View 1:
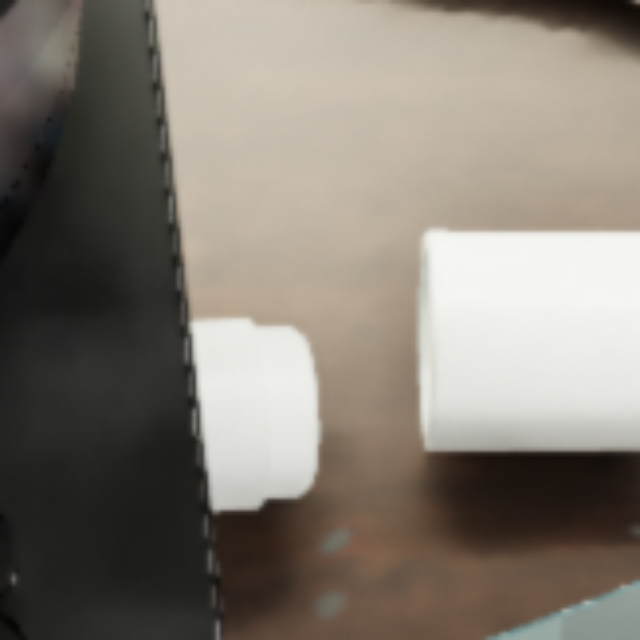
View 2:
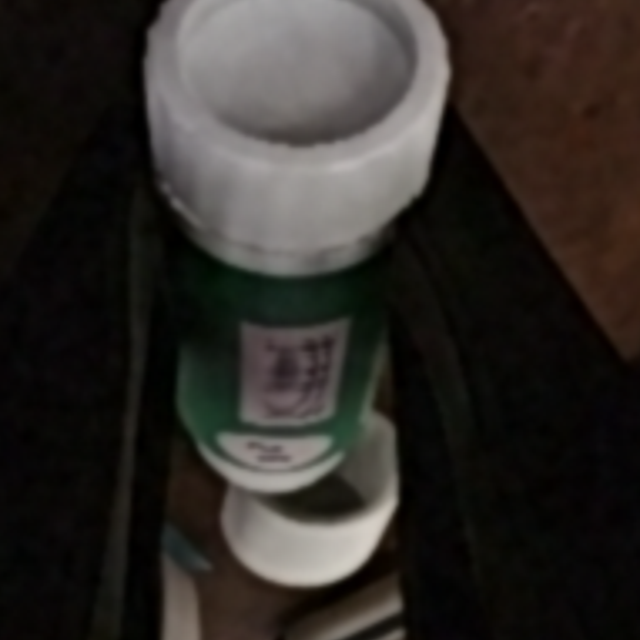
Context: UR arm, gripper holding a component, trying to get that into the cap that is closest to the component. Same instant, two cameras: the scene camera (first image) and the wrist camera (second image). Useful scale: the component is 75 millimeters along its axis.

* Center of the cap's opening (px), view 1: (425, 341)
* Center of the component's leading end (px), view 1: (303, 411)
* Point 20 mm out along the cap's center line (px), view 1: (197, 342)
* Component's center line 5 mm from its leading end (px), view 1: (246, 414)
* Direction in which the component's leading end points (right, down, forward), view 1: [0.97, -0.05, 0.25]
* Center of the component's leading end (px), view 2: (271, 433)
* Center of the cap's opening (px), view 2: (322, 457)
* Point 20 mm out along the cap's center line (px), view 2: (349, 378)
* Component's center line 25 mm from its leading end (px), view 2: (277, 351)
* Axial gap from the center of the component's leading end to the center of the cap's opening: 10.9 mm
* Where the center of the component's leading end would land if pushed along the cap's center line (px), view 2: (260, 472)
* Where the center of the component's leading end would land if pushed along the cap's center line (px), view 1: (428, 410)
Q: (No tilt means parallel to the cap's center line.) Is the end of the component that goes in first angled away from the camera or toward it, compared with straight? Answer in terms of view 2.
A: away
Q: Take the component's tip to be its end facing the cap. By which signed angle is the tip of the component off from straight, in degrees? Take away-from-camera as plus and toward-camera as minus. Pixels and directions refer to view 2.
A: +10°
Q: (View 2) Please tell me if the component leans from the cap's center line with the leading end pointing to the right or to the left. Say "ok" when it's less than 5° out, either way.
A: ok
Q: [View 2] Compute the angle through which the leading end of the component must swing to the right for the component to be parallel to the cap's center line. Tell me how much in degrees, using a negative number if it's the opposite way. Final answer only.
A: -3
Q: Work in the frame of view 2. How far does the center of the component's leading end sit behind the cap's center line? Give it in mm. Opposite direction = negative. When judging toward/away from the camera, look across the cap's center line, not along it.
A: -4.2
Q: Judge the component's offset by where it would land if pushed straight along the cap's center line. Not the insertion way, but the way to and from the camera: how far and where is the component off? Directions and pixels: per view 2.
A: 4.2 mm too close to the camera
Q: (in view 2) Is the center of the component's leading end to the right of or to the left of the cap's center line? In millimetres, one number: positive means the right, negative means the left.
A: -6.1
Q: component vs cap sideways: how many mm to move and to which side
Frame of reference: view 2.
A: 6.1 mm, right
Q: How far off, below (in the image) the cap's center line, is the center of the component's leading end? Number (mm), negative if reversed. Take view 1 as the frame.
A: +6.0
